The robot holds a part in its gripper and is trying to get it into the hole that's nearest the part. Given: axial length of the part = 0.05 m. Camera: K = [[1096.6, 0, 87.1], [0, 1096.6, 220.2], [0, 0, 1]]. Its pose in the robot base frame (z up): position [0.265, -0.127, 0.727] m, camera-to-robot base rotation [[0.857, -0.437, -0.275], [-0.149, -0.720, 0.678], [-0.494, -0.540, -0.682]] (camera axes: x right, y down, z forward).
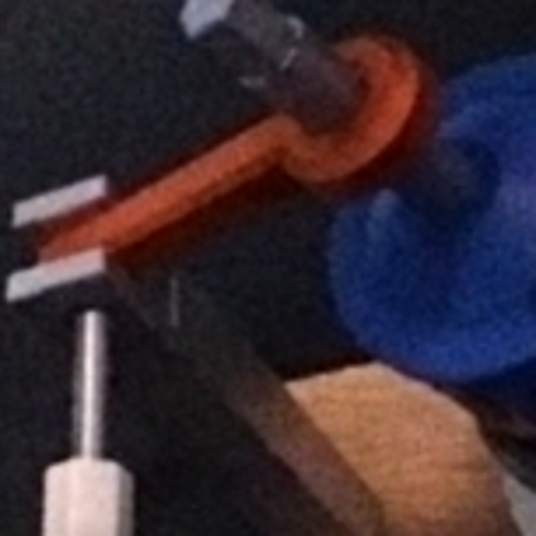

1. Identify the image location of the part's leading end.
(94, 315)
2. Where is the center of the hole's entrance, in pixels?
(81, 314)
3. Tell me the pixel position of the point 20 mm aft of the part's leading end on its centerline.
(91, 423)
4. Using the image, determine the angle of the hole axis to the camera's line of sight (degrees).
58
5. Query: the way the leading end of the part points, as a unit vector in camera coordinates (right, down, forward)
[0.03, -0.87, 0.49]
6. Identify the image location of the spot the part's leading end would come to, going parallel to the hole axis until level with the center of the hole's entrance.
(94, 302)
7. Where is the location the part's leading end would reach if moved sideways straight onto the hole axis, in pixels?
(80, 327)
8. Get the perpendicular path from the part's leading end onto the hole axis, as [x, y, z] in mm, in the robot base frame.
[-4.0, 0.9, -2.4]
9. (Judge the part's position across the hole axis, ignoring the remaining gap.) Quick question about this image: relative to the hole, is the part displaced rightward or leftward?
It's displaced rightward.
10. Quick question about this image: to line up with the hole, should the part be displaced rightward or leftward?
It should be displaced leftward.
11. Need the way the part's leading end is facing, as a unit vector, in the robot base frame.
[0.27, 0.96, 0.12]
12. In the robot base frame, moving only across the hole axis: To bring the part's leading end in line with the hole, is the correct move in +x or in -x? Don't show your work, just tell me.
-x
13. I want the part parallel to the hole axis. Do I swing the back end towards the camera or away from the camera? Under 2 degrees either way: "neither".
towards
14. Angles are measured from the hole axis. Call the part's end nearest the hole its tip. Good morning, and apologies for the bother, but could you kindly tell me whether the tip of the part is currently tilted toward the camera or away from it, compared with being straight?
Toward
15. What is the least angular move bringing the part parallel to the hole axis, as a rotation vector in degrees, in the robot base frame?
[-7, 1, 4]
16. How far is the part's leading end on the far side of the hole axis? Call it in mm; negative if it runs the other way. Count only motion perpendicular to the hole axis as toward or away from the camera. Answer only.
-4.1
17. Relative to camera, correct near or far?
Far
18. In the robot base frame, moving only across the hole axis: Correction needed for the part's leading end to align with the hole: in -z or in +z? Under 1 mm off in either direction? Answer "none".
-z
